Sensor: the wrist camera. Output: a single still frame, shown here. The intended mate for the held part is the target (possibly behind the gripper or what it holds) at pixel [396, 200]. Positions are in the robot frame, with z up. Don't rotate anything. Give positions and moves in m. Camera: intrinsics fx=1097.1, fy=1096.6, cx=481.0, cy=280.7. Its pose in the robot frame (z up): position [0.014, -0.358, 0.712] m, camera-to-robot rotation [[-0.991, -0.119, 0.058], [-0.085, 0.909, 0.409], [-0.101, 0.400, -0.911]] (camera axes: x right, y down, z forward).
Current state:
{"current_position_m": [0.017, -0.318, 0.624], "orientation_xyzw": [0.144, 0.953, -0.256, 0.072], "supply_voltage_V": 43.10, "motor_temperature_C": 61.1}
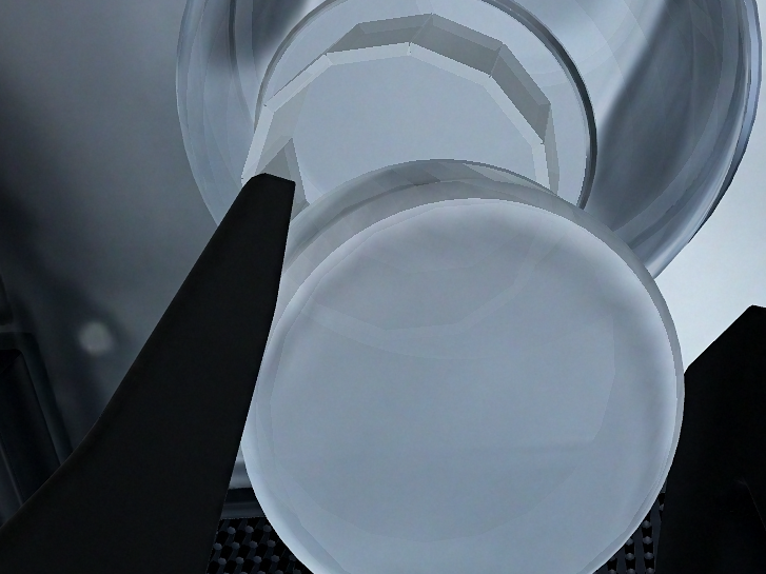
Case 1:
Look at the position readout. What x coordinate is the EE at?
0.017 m
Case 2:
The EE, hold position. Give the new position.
[0.017, -0.318, 0.624]
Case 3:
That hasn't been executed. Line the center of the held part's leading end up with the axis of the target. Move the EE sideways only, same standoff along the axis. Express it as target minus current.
[0.009, -0.010, 0.000]
